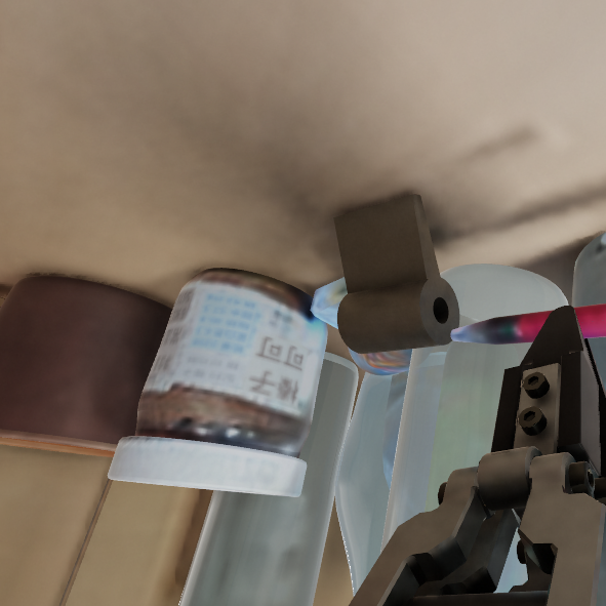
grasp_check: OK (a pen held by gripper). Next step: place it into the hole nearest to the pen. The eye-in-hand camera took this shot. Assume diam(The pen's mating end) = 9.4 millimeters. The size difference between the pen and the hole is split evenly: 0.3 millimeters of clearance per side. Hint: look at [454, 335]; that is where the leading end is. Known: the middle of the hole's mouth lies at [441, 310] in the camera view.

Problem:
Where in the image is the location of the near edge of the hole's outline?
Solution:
[433, 311]
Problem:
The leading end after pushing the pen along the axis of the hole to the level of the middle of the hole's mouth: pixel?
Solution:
[440, 336]
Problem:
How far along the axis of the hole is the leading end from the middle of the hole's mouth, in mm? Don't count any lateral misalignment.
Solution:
6.3 mm
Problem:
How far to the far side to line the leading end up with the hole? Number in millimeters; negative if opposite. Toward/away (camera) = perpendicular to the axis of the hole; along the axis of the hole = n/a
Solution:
3.0
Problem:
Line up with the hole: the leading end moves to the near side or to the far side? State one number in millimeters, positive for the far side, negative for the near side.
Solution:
3.0
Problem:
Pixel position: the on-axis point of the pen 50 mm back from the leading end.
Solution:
[582, 322]
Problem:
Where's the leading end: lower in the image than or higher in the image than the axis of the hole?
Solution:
Lower
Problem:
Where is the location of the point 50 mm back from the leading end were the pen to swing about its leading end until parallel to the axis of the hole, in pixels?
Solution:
[586, 319]
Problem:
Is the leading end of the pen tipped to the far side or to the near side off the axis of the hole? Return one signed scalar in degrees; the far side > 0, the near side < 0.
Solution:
5.1
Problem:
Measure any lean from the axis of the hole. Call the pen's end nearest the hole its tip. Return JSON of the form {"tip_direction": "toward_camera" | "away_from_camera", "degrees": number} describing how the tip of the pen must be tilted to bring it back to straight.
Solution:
{"tip_direction": "toward_camera", "degrees": 5.1}
